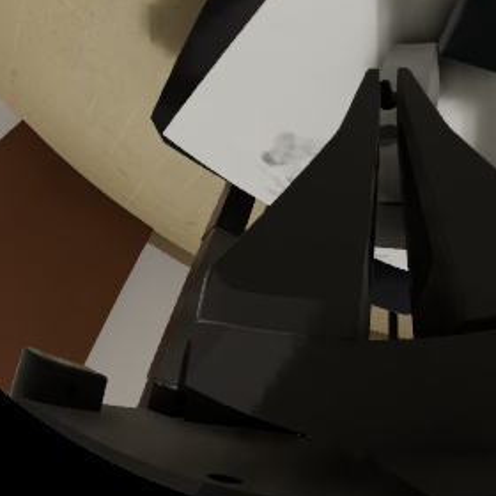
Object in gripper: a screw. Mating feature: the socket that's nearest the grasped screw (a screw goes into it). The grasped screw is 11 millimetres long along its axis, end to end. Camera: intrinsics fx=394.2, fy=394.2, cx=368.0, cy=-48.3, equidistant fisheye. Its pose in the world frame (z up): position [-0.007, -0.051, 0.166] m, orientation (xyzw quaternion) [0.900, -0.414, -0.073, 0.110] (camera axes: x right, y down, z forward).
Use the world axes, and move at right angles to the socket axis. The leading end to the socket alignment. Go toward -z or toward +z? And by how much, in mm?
-z, 7 mm
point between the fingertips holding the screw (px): (387, 83)

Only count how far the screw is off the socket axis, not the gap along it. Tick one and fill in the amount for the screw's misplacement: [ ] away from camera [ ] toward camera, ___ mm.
Toward camera, 7 mm
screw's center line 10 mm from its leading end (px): (384, 83)

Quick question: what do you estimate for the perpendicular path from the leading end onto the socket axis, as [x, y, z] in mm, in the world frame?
[-2.6, 2.3, -6.9]
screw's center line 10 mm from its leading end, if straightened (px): (384, 75)

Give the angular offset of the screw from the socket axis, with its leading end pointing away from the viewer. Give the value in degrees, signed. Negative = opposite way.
19
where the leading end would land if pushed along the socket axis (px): (395, 147)
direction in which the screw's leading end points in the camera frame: [0.15, 0.82, 0.56]

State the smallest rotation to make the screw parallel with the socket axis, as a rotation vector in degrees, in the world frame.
[-15, 13, 0]
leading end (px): (388, 102)

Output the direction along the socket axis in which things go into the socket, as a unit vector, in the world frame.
[-0.66, -0.75, 0.00]
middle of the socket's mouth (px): (385, 135)
